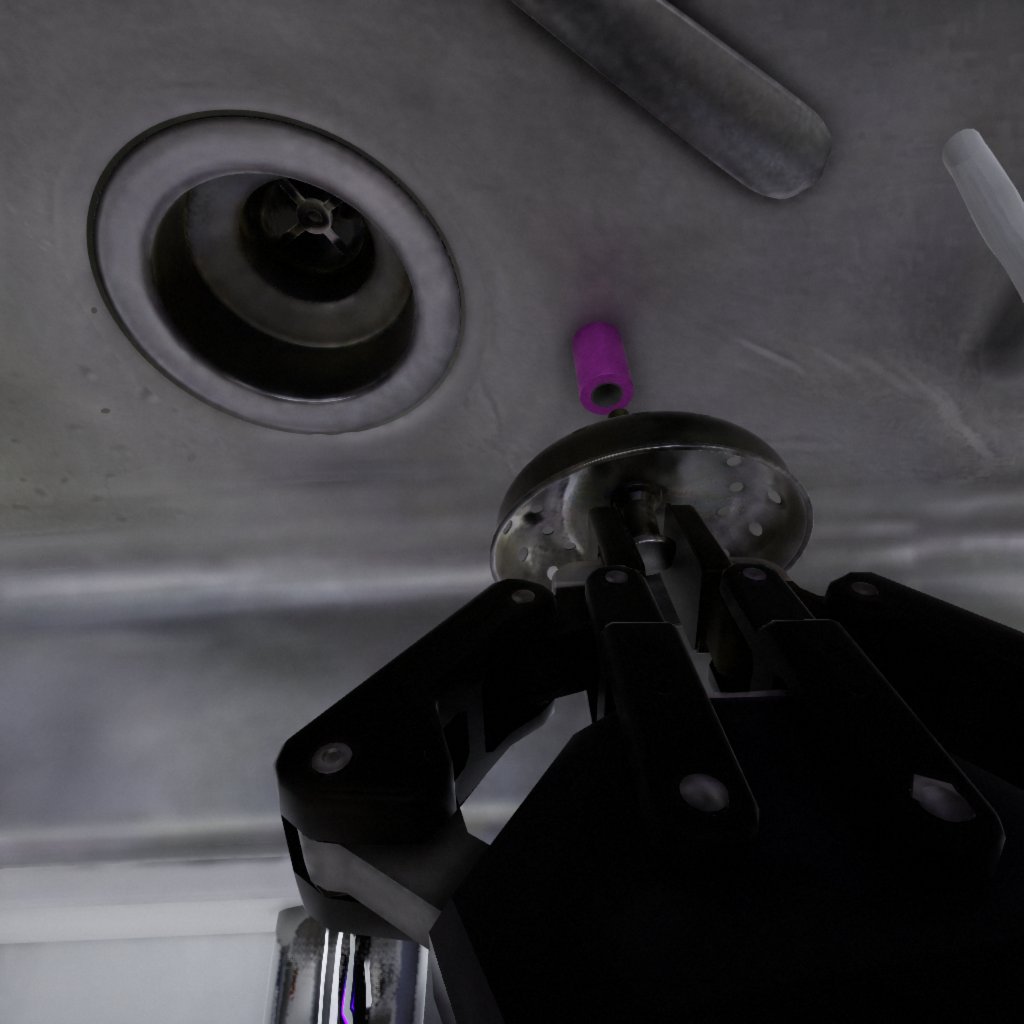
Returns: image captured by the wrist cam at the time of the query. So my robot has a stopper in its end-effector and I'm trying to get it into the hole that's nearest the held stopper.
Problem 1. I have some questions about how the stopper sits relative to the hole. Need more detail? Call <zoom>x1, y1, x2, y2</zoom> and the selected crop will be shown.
<zoom>520, 340, 680, 500</zoom>
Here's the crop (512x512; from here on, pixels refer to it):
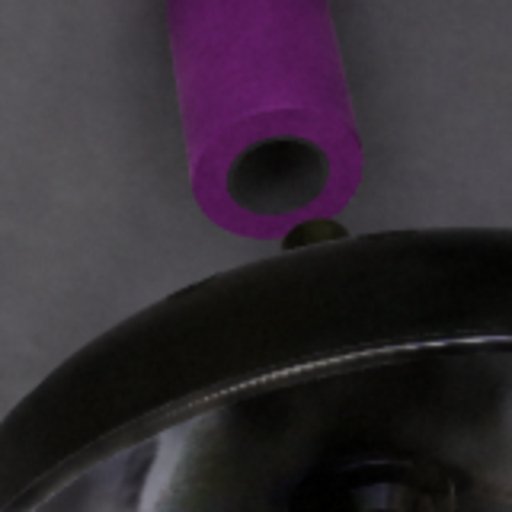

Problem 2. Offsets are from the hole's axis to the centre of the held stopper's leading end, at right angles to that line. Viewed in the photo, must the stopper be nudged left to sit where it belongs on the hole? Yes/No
Yes

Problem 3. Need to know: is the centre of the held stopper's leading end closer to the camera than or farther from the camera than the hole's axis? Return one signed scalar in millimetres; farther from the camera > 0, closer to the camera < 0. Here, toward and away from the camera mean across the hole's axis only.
-3.6

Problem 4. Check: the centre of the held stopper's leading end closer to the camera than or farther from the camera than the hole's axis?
Closer
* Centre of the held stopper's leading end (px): x=314, y=238
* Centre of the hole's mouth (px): x=277, y=176
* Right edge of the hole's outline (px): x=322, y=165
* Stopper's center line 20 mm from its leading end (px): x=346, y=395
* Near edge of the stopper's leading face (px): x=309, y=212
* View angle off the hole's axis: 42°
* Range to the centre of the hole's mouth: 20.9 cm
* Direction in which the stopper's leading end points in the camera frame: [-0.04, -0.78, 0.63]
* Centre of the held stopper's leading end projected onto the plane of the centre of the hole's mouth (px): x=295, y=143
